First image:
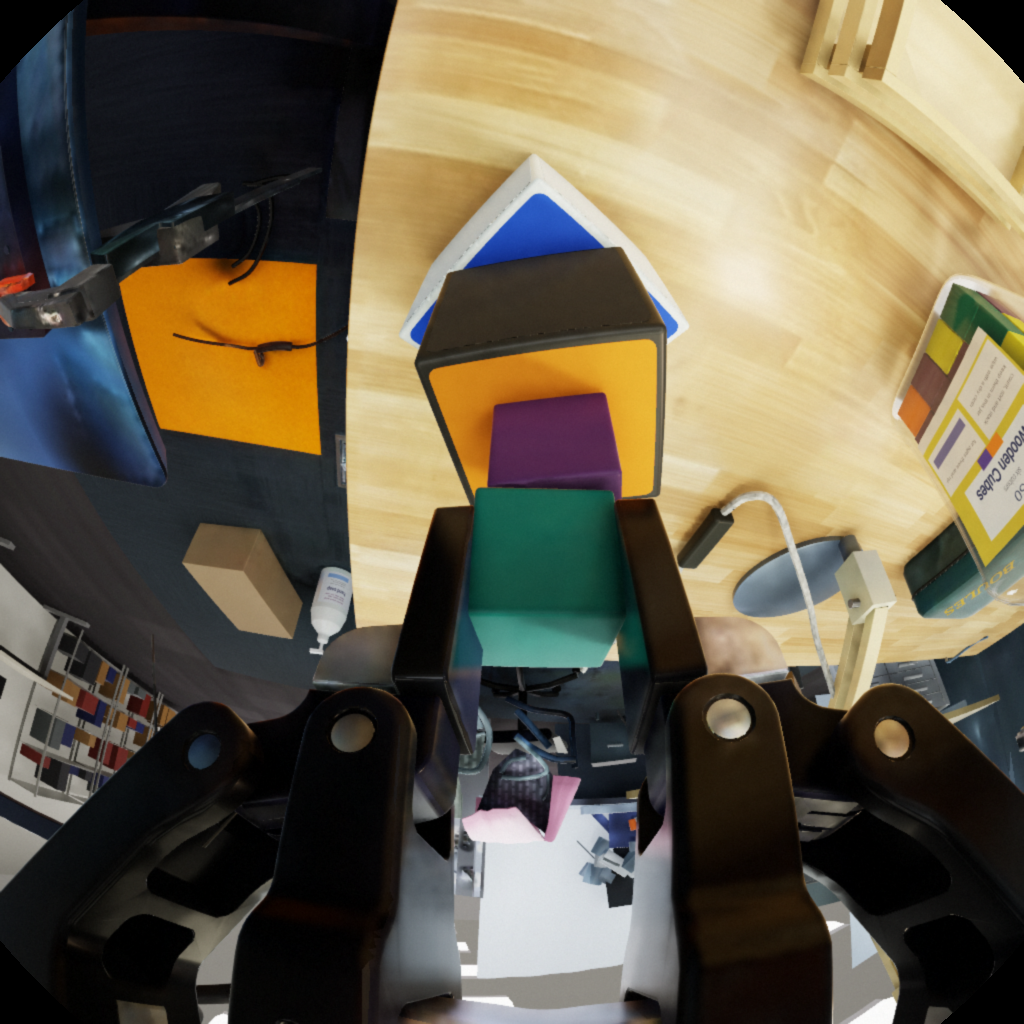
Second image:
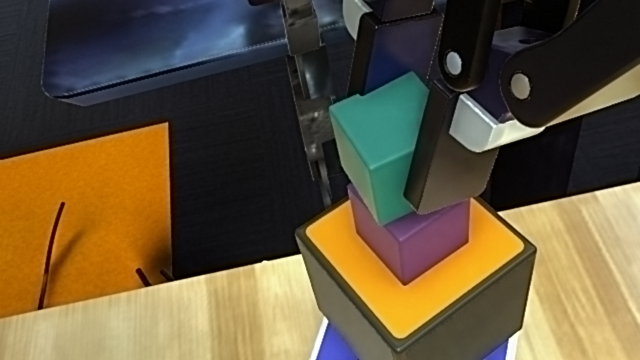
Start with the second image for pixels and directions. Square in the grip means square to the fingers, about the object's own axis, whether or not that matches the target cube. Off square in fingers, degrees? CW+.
+5°

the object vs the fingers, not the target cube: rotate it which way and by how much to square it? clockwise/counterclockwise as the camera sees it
counterclockwise, 5°

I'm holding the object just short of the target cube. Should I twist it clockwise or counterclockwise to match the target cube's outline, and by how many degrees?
Counterclockwise, 10 degrees.

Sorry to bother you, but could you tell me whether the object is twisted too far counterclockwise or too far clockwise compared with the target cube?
Clockwise

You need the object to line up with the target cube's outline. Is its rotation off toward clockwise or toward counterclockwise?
It's off toward clockwise.

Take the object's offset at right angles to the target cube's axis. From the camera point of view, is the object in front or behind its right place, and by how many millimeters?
Behind, 3.2 mm

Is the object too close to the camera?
No.

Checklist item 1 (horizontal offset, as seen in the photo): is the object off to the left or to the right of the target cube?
Left

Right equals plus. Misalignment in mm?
-2.0 mm
